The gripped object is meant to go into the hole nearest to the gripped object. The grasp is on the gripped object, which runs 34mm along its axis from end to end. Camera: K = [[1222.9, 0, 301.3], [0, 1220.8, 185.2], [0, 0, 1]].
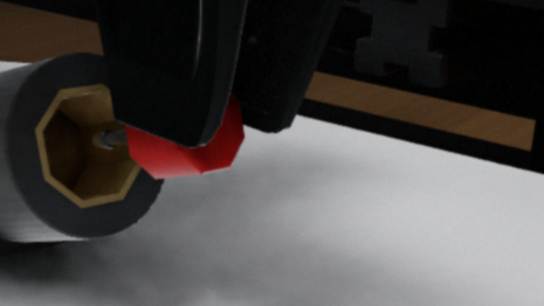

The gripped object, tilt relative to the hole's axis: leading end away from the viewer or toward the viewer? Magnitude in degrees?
6 deg toward
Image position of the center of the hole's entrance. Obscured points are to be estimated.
[92, 145]
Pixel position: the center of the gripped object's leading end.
[95, 141]
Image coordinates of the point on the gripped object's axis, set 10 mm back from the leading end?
[127, 136]
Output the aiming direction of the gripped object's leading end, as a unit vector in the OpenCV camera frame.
[-0.72, 0.06, 0.69]
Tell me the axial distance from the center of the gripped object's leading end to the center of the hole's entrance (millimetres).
2.4
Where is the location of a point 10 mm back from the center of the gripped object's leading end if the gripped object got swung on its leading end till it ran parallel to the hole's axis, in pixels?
[122, 136]
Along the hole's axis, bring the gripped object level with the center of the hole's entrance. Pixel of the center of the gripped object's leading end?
[89, 141]
